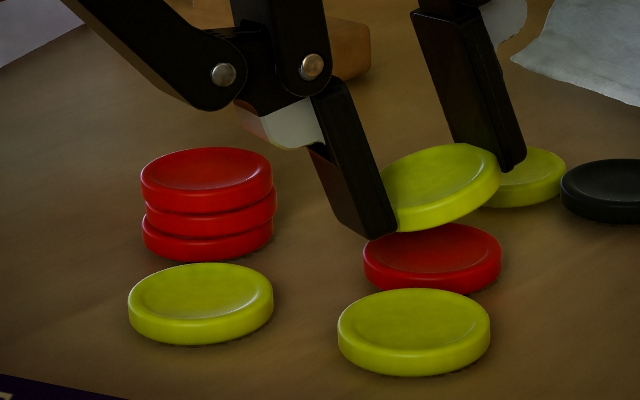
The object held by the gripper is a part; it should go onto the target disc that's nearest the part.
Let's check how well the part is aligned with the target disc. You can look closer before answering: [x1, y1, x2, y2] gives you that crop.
[290, 60, 560, 330]
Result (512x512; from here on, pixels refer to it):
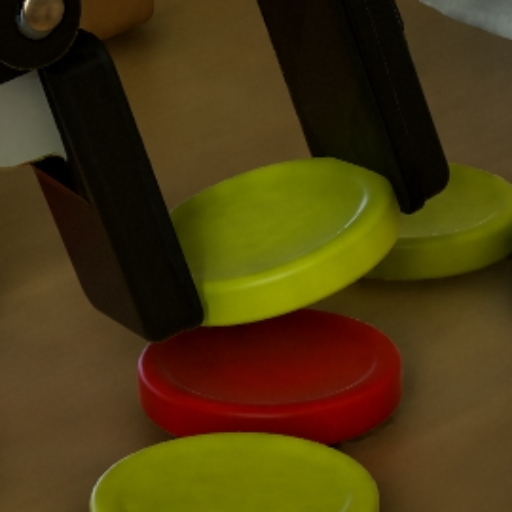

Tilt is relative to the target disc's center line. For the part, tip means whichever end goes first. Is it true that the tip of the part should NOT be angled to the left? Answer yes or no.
no

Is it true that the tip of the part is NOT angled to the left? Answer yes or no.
yes

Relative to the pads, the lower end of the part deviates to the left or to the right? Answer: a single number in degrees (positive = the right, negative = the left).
0

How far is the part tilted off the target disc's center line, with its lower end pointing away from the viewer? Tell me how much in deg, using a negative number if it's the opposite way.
3

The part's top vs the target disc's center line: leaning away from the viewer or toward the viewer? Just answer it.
toward

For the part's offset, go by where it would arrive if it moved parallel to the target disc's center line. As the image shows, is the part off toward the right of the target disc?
Yes

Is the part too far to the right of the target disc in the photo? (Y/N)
Y

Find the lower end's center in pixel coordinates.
(275,260)

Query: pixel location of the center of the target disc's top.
(269,355)

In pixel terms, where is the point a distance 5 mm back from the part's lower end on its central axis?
(262,224)

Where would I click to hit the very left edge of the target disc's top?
(136,358)

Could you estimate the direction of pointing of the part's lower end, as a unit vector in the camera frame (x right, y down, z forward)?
[0.32, 0.86, 0.39]

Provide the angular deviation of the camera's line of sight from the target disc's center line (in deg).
66 degrees

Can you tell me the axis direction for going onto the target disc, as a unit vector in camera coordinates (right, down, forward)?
[0.05, 0.93, 0.38]

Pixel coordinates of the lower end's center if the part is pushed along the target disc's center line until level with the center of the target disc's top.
(277,354)
